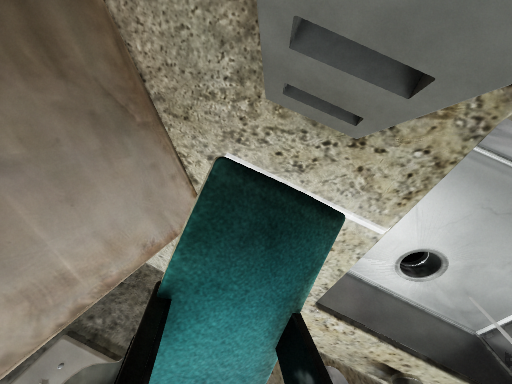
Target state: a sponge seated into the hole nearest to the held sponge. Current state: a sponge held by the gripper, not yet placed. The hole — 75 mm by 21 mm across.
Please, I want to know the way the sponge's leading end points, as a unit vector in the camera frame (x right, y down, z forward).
[0.41, -0.91, -0.07]
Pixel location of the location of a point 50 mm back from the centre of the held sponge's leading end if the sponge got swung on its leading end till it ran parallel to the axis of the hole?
[246, 269]
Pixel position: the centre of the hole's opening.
[356, 61]
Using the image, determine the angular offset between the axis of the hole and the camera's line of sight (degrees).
55°
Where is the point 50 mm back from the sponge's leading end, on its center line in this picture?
[246, 275]
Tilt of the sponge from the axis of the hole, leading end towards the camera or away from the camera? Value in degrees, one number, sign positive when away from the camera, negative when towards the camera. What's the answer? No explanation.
6
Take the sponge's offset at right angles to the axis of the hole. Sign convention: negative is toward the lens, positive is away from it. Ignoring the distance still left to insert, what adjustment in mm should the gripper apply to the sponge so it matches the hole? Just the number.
18
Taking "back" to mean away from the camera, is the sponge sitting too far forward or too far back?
too far forward
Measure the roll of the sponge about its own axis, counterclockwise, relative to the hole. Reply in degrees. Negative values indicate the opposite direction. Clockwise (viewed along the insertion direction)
-22
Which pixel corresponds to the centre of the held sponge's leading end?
[287, 185]
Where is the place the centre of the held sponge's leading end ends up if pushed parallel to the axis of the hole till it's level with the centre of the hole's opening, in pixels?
[366, 27]
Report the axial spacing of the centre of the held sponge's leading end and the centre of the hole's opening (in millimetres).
72 mm
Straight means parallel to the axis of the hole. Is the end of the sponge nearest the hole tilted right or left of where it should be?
left
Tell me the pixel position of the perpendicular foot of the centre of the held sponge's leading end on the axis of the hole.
[293, 186]
